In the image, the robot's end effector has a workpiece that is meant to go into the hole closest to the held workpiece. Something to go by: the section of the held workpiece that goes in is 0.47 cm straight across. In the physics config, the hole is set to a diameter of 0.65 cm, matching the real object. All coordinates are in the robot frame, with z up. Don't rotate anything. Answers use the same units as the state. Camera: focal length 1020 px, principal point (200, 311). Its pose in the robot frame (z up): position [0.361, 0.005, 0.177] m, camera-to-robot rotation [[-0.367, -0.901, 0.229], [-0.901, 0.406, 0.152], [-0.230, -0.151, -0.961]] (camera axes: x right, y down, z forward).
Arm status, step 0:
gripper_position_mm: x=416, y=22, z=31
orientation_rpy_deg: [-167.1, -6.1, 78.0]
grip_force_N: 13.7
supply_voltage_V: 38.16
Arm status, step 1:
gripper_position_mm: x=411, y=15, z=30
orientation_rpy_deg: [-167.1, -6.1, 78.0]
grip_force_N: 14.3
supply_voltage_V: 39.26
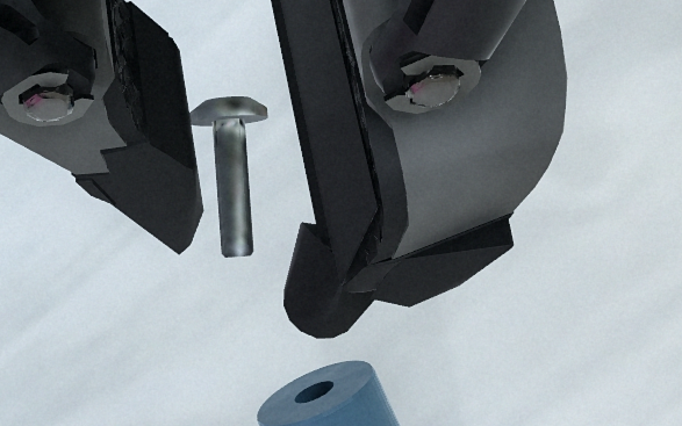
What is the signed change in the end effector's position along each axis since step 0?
x=-5, y=-7, z=-1
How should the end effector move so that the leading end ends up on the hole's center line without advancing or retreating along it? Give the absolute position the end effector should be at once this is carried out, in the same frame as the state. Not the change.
x=411, y=13, z=30
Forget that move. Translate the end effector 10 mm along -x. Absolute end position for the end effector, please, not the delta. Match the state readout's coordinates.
x=401, y=15, z=30
